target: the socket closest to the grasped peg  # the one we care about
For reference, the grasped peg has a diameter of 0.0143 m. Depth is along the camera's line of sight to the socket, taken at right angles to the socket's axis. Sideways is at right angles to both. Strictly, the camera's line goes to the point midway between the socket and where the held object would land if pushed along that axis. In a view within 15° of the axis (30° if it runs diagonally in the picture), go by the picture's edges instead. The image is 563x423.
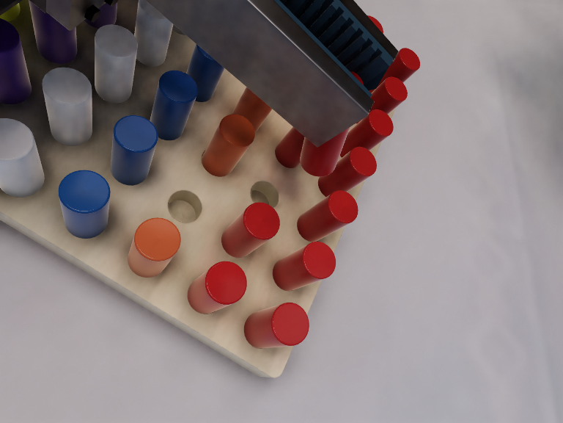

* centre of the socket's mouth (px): (265, 194)
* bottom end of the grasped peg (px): (317, 162)
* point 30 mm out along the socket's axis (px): (293, 167)
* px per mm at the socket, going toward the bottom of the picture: 2.2
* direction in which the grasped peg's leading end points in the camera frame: [-0.10, 0.50, 0.86]
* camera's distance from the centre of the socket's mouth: 18.0 cm

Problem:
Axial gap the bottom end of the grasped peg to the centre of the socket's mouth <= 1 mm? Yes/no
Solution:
no
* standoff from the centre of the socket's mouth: 34 mm
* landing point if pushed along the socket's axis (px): (282, 194)

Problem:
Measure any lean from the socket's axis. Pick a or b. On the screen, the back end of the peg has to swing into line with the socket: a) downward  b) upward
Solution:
a

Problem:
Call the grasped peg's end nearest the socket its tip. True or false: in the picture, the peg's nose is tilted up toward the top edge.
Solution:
False

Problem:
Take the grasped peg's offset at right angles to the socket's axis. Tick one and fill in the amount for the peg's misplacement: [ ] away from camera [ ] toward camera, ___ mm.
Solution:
Away from camera, 7 mm

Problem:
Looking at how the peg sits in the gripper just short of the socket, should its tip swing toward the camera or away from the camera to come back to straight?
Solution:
Its tip should swing 6° toward the camera.

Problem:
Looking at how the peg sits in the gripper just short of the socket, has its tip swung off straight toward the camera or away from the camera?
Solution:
Its tip has swung 6° away from the camera.
